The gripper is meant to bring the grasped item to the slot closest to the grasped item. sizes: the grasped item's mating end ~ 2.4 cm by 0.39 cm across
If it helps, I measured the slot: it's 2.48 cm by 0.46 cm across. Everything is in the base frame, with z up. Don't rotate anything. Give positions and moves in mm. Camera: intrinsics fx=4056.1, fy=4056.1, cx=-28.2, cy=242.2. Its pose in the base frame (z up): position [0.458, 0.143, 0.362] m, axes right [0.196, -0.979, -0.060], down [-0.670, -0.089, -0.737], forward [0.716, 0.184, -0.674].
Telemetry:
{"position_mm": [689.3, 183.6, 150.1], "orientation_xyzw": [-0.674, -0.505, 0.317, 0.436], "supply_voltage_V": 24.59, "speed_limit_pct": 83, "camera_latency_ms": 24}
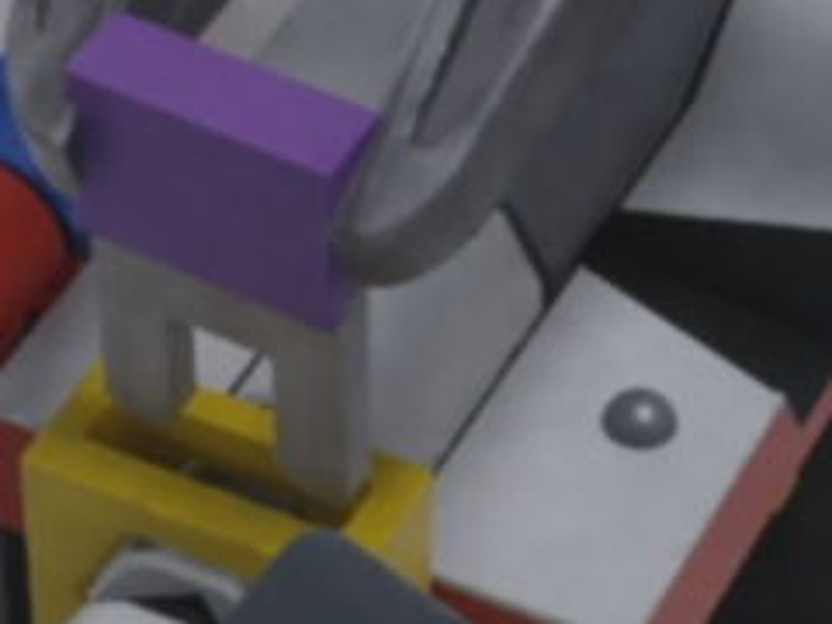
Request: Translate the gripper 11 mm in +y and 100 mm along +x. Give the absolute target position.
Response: [789.3, 194.6, 150.1]
